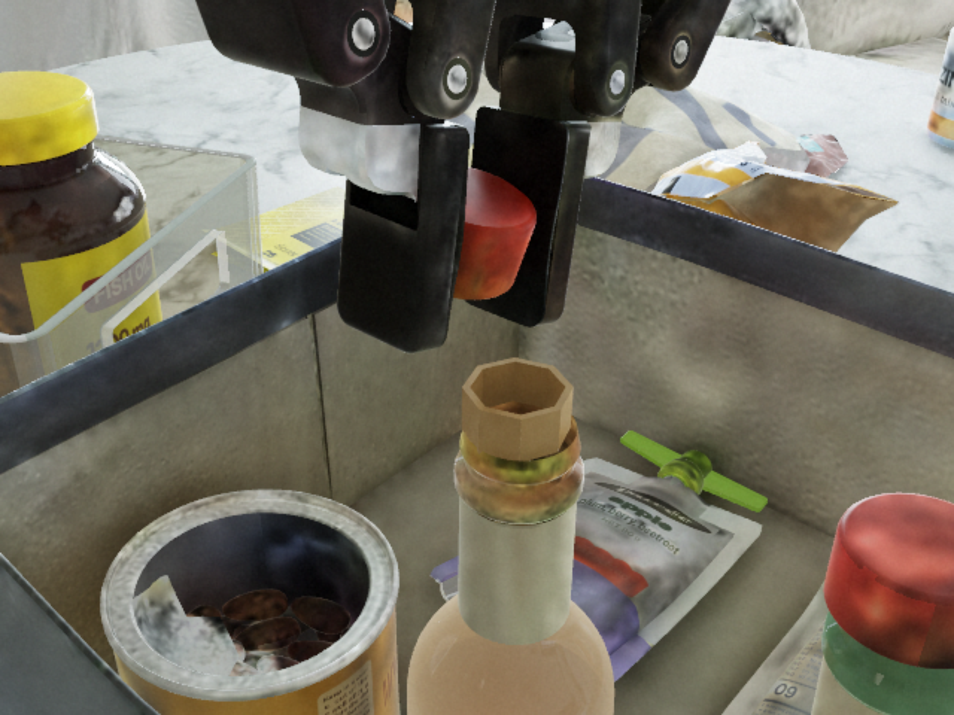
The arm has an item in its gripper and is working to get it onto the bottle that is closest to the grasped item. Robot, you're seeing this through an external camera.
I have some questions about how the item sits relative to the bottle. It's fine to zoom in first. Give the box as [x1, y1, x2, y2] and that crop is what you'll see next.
[290, 100, 690, 500]
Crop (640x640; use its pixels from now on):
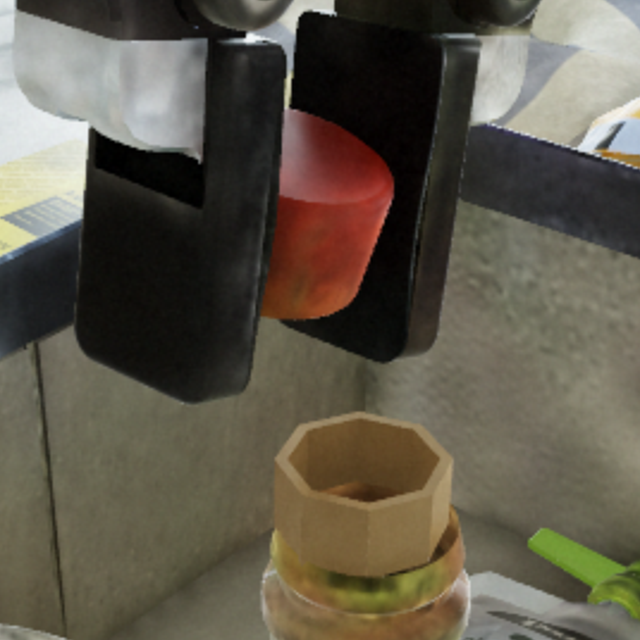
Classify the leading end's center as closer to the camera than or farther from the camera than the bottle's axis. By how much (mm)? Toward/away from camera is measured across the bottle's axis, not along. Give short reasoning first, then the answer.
Leading end at (256, 258), bottle at (363, 459)
Gap along the axis ≈ 26.9 mm
Pushed straight on, it lands at (255, 459)
Its miss has a component of 2.4 px closer to the camera
Scale that way ≈ 4.65 px/mm
Offset = 2.4 / 4.65 = 0.5 mm
So: 0.5 mm closer
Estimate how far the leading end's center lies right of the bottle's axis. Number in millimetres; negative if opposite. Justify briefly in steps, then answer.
Leading end at (256, 258), bottle at (363, 459)
Gap along the axis ≈ 26.9 mm
Pushed straight on, it lands at (255, 459)
Its miss has a component of 108.5 px left
Scale that way ≈ 8.4 px/mm
Offset = 108.5 / 8.4 = 12.9 mm
So: -12.9
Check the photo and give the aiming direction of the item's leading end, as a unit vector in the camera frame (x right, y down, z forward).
[-0.28, 0.81, 0.52]
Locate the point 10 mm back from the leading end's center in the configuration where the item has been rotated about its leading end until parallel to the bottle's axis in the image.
(256, 176)
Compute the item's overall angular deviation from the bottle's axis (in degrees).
15
